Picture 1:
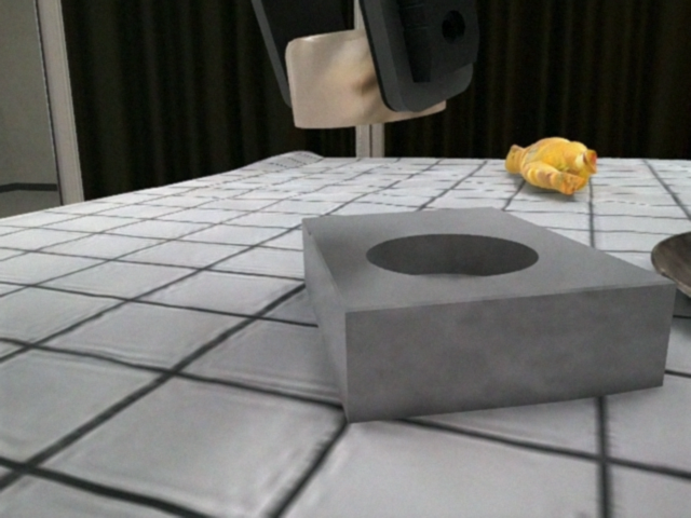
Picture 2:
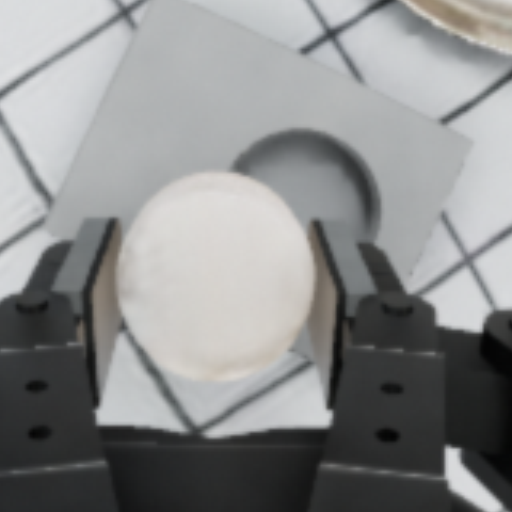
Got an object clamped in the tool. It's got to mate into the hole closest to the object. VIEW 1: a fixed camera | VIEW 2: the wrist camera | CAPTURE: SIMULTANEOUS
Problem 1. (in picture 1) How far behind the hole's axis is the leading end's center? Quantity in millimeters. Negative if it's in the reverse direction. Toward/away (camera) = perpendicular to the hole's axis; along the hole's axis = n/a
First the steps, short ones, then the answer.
Leading end at (369,115), hole at (449,252)
Gap along the axis ≈ 34.2 mm
Pushed straight in, it lands at (371,244)
Its miss has a component of 8.8 px away from the viewer
Scale that way ≈ 0.95 px/mm
Offset = 8.8 / 0.95 = 9.3 mm
Answer: 9.3

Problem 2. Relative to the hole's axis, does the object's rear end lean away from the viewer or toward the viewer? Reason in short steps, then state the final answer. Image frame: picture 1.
If it were straight, the object would be seen about 89° from end-on
It's seen about 84° from end-on
Its rear end leans 89 - 84 = 5° toward the viewer, so its leading end points away from the viewer
Answer: toward

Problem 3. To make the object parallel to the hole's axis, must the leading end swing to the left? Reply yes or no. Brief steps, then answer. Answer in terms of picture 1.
Leading end at (369,115)
20 mm back along its center line: (361,32)
If it were straight, that would be at (368,32)
The difference has a component of 6.4 px to the left
At about 4.05 px/mm, that's 6.4 / 4.05 = 1.6 mm
Its rear end leans asin(1.6 / 20) = 5° that way, so its leading end points to the right
Answer: yes

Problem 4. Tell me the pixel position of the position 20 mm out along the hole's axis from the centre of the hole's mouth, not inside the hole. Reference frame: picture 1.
(451,173)

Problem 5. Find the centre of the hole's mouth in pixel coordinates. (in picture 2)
(299,214)

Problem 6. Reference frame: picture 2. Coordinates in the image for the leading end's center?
(215,264)

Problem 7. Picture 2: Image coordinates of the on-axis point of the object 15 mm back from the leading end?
(215,282)

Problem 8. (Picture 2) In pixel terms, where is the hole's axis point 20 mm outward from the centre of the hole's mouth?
(307,217)

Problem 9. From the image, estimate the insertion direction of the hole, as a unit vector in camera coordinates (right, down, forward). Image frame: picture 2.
[0.05, -0.05, 1.00]

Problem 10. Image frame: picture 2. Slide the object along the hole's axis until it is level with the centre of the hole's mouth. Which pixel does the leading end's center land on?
(218,250)

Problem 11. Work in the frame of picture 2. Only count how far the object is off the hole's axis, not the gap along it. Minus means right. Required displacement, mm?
-20.5 mm

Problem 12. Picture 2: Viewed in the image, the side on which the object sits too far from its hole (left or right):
Left
